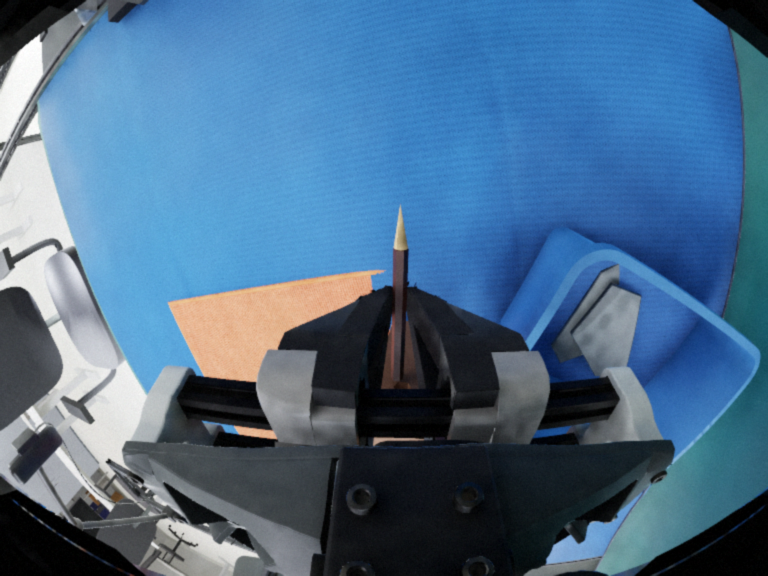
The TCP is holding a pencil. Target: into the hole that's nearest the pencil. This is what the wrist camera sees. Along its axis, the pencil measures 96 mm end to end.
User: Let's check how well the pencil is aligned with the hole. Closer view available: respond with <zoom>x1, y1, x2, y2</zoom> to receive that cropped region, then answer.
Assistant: <zoom>340, 330, 440, 430</zoom>
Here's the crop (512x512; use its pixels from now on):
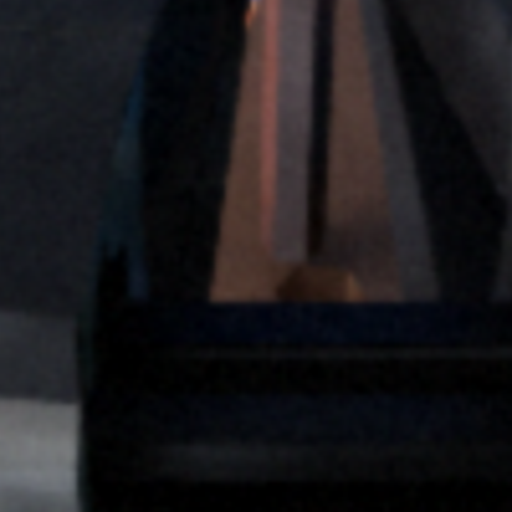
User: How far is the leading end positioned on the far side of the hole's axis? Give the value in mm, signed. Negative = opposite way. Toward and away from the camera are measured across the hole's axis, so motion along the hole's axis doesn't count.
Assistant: +5.3
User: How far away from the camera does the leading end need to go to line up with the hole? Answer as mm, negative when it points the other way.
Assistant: -5.3
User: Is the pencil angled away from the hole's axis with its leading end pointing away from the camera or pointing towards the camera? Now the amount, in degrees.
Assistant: away, 1 deg
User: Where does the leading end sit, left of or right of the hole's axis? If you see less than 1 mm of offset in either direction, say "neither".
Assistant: left
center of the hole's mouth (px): (319, 295)
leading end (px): (292, 245)
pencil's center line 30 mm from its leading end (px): (301, 21)
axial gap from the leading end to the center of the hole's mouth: 2.3 mm
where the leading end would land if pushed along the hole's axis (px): (291, 261)
